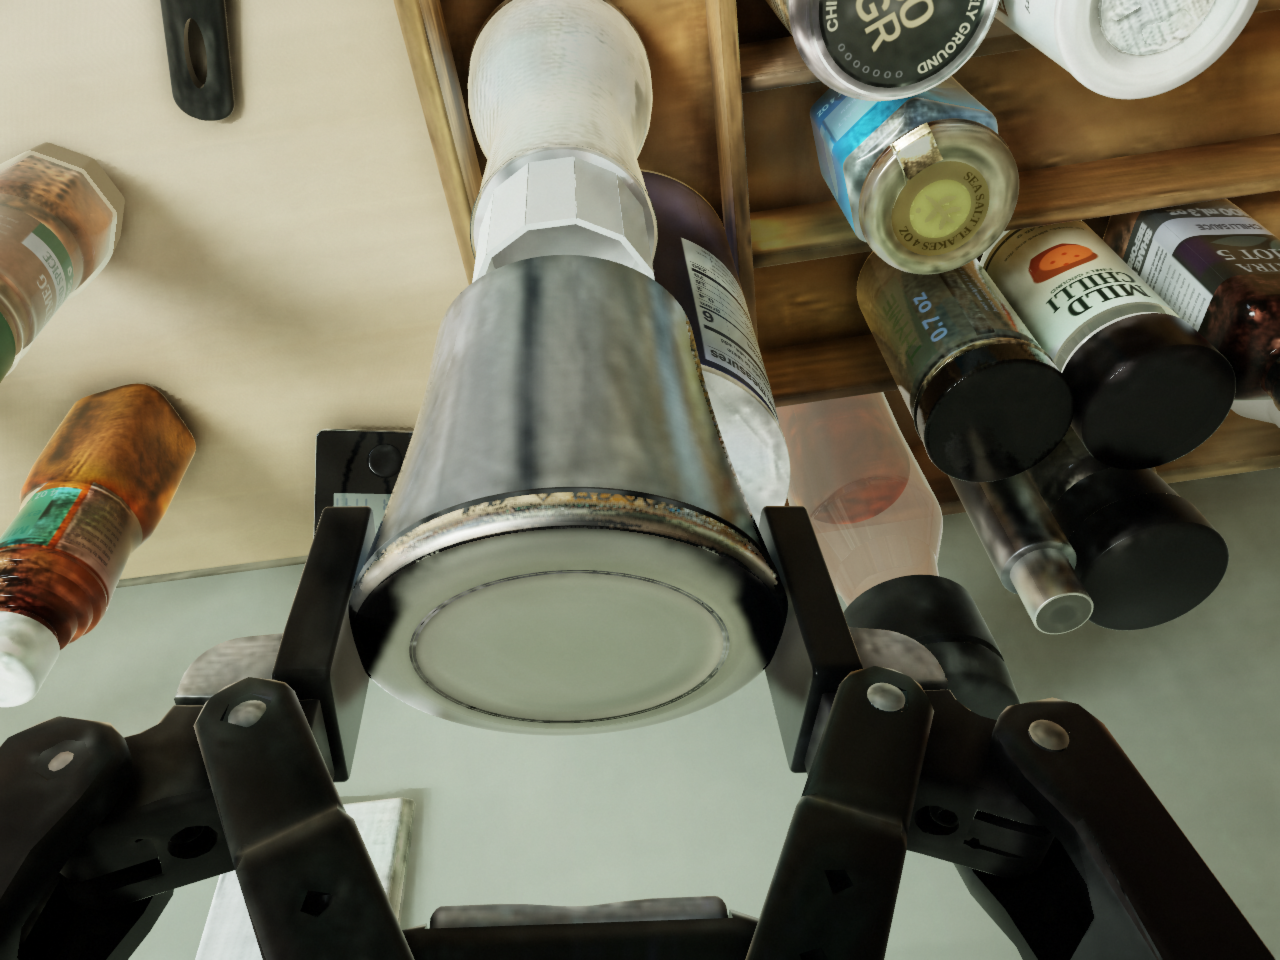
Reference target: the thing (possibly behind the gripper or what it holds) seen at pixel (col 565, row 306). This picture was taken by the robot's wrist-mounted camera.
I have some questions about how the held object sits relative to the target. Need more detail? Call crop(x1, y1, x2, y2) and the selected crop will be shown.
crop(190, 180, 970, 960)
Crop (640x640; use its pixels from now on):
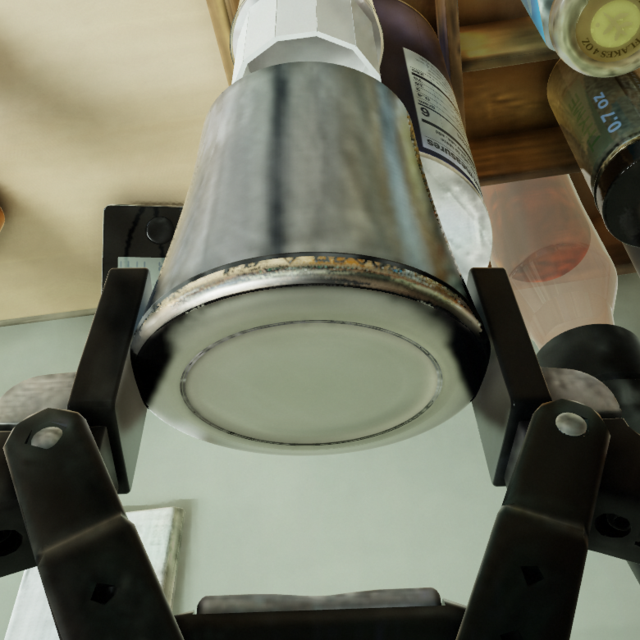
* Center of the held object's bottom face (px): (309, 144)
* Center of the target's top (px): (308, 103)
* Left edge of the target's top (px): (230, 103)
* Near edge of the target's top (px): (307, 31)
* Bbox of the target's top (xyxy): [230, 31, 384, 168]
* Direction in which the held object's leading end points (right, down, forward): [-0.06, -0.79, 0.61]
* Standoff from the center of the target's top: 39.3 mm
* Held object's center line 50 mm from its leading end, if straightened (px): (311, 291)
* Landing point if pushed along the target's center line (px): (307, 66)

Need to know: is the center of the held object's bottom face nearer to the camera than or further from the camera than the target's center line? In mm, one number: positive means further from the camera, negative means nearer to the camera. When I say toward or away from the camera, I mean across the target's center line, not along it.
-11.1

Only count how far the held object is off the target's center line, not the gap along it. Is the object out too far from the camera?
No

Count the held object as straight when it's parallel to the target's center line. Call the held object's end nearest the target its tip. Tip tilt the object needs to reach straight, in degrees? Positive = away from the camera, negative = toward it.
+14°
